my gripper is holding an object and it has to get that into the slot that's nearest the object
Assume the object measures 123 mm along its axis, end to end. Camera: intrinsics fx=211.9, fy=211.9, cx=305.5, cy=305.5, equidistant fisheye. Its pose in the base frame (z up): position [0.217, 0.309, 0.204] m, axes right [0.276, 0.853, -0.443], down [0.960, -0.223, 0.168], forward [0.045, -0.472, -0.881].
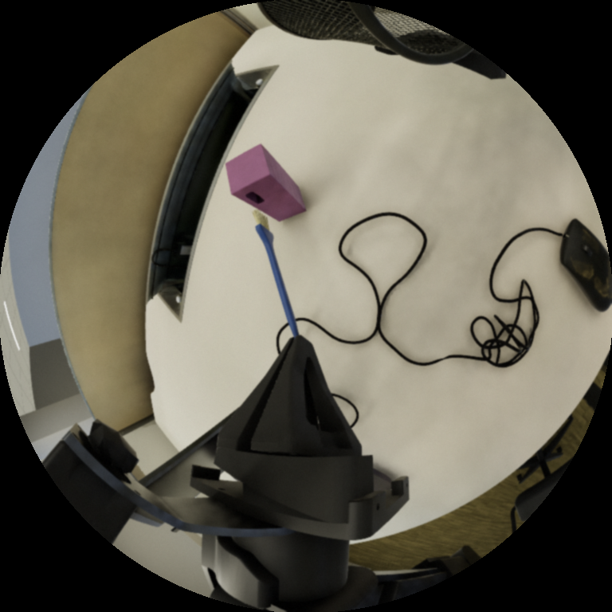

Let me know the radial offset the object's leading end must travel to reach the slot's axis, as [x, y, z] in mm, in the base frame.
[0.0, 1.4, 2.4]
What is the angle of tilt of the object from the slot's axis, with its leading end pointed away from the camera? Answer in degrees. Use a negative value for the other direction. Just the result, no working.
13.7
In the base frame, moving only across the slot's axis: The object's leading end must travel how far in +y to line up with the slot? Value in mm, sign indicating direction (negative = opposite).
1.4
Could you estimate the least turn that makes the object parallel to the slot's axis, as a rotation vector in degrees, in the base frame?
[0, 11, -8]
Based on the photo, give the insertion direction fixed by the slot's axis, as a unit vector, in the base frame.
[-1.00, 0.00, 0.00]
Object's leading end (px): (259, 214)
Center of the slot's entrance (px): (255, 198)
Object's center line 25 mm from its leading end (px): (266, 238)
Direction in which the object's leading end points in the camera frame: [-0.31, -0.93, 0.19]
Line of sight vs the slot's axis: 60.8°
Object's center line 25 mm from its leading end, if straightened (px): (267, 242)
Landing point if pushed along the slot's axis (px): (256, 199)
